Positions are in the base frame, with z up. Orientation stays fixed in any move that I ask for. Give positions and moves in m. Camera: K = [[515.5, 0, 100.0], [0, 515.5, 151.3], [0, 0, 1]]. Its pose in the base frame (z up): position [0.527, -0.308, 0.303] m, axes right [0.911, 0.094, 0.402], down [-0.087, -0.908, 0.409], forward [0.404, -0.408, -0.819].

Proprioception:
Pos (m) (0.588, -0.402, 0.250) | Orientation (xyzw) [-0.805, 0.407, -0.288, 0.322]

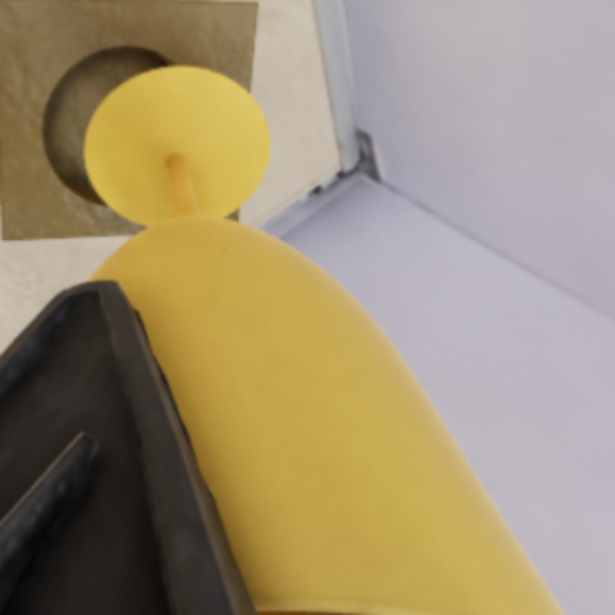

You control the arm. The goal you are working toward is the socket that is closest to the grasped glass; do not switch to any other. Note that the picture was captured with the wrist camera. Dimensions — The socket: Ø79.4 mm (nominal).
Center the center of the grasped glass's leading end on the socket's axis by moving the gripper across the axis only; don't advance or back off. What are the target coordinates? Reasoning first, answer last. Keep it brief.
Now at (0.588, -0.402, 0.250)
Move by (-0.013, 0.001, -0.004)
x: 0.588 - 0.013 = 0.575
y: -0.402 + 0.001 = -0.401
z: 0.250 - 0.004 = 0.246
Answer: (0.575, -0.401, 0.246)
